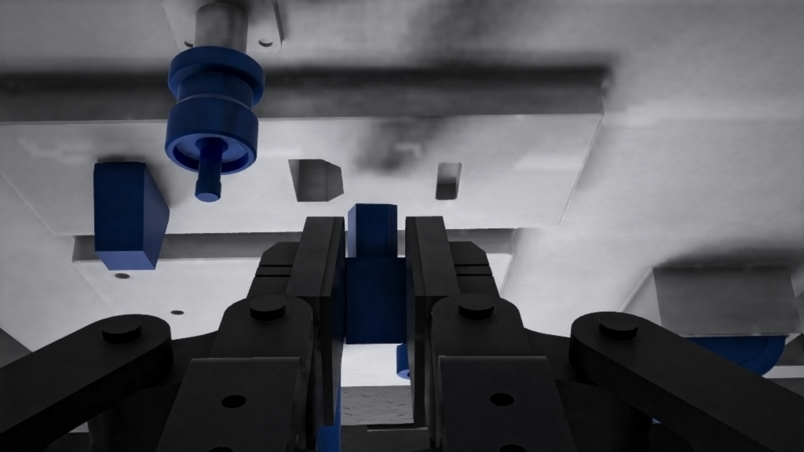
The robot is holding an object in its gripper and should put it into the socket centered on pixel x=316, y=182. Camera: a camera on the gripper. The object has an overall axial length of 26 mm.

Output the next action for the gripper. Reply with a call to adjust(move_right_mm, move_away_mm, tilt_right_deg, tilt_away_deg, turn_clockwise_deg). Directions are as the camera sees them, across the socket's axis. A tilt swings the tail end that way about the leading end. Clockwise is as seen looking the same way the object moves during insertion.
adjust(-11.1, 6.3, -1, -20, 0)
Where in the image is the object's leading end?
(372, 208)
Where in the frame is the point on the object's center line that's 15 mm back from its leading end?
(372, 285)
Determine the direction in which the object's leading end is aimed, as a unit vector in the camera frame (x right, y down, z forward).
[-0.01, -1.00, 0.08]
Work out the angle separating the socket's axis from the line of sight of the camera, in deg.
62
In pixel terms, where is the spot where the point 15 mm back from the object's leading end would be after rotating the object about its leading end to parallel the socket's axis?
(372, 279)
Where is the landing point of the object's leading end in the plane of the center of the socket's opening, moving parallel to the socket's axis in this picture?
(371, 168)
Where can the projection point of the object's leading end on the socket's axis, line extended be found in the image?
(316, 221)
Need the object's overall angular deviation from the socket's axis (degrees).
20
